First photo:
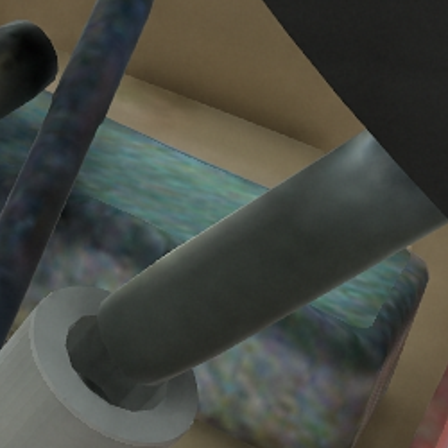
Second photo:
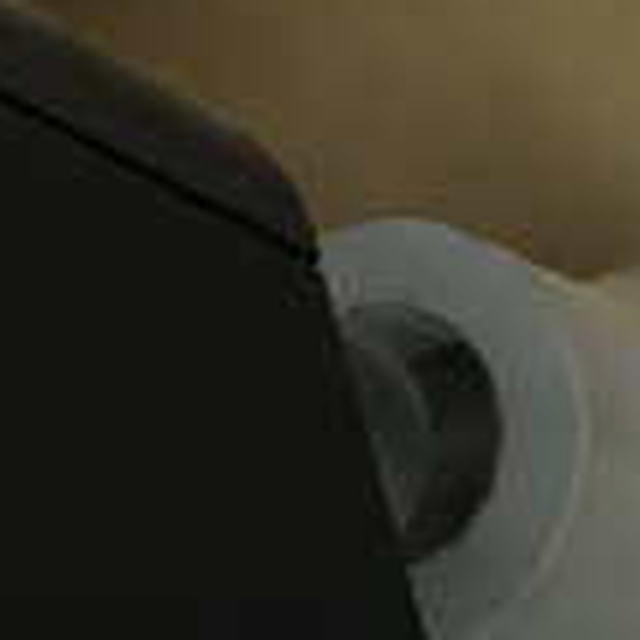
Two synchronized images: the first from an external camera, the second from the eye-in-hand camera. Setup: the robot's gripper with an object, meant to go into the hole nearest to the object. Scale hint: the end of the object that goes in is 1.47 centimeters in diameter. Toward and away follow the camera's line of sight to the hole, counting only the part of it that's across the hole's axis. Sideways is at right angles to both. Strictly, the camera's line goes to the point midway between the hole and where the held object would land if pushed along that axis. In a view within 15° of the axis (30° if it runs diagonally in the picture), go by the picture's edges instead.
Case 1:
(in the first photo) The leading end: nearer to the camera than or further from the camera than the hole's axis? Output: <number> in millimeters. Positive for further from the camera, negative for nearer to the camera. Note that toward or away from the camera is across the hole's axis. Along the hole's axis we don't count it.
1.8

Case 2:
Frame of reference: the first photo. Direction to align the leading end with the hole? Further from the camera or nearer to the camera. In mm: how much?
1.8 mm nearer

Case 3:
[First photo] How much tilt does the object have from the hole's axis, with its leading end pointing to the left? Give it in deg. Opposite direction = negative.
14

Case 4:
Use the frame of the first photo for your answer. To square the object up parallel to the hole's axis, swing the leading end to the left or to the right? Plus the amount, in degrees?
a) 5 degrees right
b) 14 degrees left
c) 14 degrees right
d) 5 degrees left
c
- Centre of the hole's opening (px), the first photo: [117, 362]
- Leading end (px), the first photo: [125, 345]
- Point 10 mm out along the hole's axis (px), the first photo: [157, 317]
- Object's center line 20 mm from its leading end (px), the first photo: [238, 276]
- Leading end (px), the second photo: [361, 462]
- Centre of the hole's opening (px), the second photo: [381, 433]
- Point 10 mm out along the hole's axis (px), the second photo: [298, 404]
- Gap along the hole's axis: 1.6 mm
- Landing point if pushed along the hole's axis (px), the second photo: [375, 466]
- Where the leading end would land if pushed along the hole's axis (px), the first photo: [119, 352]
